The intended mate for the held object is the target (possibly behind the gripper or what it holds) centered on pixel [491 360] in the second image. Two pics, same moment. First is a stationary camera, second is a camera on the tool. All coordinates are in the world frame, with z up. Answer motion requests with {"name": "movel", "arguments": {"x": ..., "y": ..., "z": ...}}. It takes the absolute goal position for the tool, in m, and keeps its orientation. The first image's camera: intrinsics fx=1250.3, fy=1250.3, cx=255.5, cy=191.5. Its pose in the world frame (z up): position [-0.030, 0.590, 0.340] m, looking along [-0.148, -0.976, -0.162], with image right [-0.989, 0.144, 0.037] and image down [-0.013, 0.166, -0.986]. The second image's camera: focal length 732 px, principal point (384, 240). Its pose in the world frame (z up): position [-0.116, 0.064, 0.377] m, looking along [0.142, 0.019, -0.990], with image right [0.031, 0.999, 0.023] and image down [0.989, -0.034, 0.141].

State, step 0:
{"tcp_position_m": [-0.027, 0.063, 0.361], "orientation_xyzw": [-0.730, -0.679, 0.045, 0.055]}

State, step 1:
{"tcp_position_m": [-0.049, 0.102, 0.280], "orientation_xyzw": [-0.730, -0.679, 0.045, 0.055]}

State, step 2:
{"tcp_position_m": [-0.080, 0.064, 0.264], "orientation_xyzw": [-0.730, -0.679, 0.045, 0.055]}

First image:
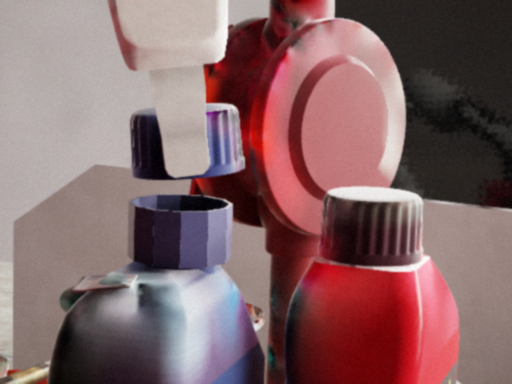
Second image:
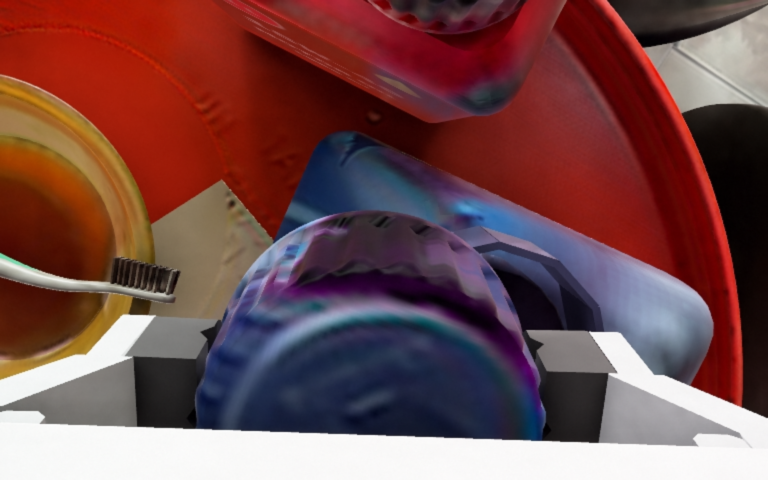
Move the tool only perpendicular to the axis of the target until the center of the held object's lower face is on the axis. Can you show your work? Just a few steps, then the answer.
Now at [-0.080, 0.064, 0.264]
Move by [0.005, 0.021, 0.000]
x: -0.080 + 0.005 = -0.075
y: 0.064 + 0.021 = 0.085
z: 0.264 + 0.000 = 0.264
So: {"name": "movel", "arguments": {"x": -0.075, "y": 0.085, "z": 0.264}}
